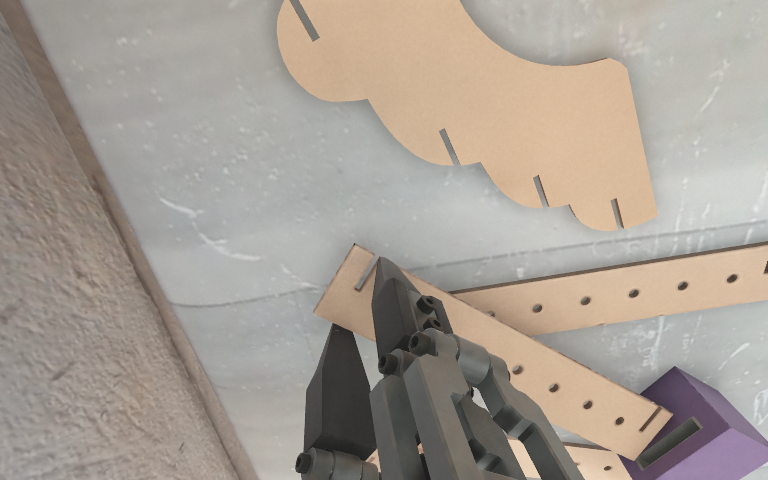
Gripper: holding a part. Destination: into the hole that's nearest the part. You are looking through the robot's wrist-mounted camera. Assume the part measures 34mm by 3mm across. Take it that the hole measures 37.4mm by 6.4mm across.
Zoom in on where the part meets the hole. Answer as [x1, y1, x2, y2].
[410, 140, 750, 480]
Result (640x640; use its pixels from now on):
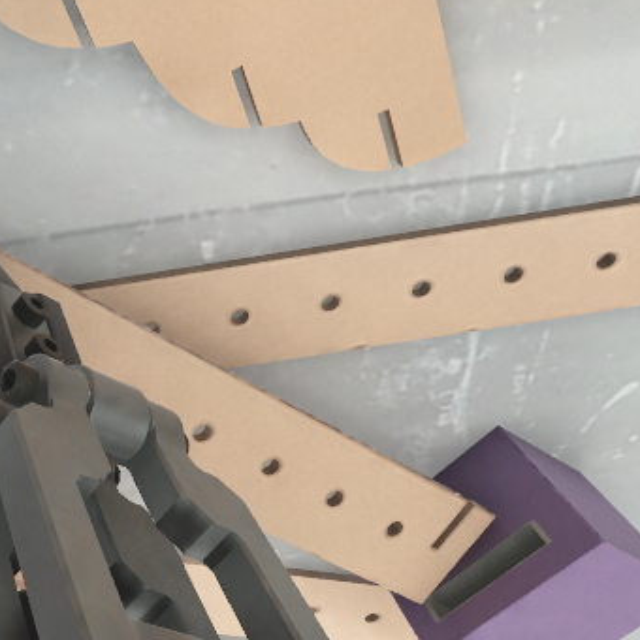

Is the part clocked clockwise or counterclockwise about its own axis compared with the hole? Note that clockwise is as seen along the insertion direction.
counterclockwise

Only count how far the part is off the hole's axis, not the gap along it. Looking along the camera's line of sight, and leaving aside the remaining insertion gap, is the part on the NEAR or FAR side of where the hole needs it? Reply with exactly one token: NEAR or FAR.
FAR

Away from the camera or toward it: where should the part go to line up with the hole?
Toward it
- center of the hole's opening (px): (483, 572)
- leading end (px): (454, 556)
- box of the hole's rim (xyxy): [426, 523, 546, 619]
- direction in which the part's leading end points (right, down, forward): [0.84, 0.46, 0.28]
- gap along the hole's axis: 4 mm
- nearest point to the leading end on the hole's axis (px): (475, 568)
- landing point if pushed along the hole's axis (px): (462, 561)
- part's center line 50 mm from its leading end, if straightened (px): (333, 498)
